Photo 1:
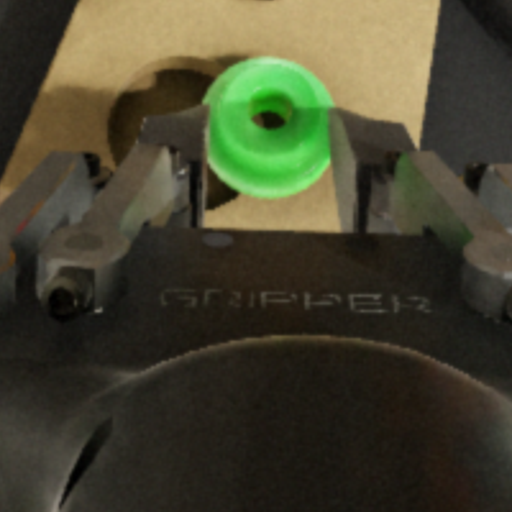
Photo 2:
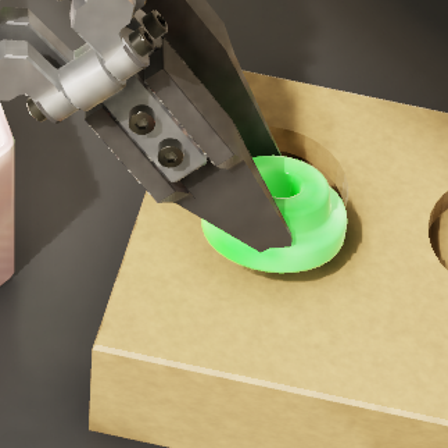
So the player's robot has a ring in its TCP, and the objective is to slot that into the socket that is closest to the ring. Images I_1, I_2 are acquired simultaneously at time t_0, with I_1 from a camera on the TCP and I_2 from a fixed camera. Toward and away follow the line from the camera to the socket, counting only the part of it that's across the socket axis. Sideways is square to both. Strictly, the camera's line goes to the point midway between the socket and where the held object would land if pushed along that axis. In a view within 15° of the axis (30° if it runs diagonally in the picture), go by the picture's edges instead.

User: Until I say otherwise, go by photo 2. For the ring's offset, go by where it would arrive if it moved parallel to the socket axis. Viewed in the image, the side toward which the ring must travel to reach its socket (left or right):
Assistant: Left

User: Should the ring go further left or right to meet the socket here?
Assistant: left

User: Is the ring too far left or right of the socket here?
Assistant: right

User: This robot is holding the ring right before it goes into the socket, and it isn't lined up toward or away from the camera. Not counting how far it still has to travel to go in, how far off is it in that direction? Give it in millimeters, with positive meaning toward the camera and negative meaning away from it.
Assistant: +18 mm

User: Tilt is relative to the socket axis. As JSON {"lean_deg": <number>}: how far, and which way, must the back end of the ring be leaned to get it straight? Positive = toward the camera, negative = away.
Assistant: {"lean_deg": 12}

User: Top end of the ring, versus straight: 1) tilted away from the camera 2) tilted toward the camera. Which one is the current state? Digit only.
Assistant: 1

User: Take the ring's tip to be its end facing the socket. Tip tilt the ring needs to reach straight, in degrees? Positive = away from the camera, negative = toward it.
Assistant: +12°
